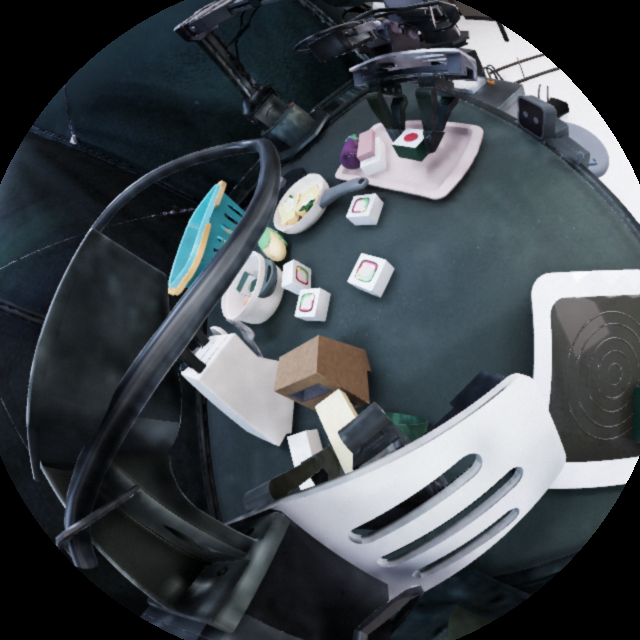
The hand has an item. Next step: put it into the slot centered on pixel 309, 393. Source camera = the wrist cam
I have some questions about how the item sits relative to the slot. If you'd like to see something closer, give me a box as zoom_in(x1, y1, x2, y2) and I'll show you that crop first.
zoom_in(250, 340, 370, 460)
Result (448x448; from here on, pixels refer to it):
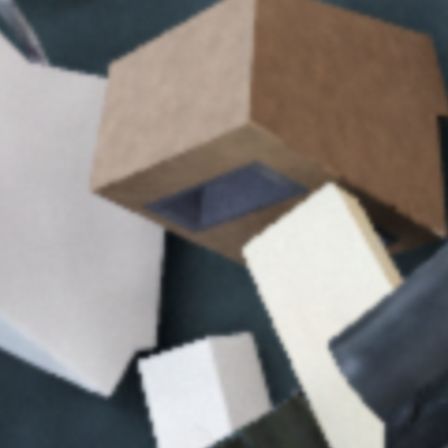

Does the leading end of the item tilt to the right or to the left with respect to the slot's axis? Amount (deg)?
Left, 22°

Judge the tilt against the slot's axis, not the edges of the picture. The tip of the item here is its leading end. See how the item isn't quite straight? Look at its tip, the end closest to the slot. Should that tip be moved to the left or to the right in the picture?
Right

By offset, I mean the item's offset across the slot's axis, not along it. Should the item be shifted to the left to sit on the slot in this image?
Yes

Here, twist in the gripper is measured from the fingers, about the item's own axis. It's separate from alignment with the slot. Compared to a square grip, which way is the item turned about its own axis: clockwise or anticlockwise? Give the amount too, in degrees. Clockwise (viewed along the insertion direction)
0°

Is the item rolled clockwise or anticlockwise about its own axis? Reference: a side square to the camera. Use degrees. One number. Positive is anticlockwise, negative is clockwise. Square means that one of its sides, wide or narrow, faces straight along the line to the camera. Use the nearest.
20

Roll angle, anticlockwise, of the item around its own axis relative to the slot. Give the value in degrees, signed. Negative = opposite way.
-8

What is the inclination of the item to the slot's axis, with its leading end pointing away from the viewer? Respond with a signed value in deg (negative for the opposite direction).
11

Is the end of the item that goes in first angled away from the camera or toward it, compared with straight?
away

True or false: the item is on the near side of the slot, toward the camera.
True

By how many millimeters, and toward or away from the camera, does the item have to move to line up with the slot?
6.5 mm away from the camera.
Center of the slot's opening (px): [223, 199]
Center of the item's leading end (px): [297, 221]
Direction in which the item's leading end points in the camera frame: [-0.34, -0.54, 0.77]
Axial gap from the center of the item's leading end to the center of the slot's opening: 7.8 mm
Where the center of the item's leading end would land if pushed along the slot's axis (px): [298, 190]
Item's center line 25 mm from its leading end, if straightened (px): [294, 330]
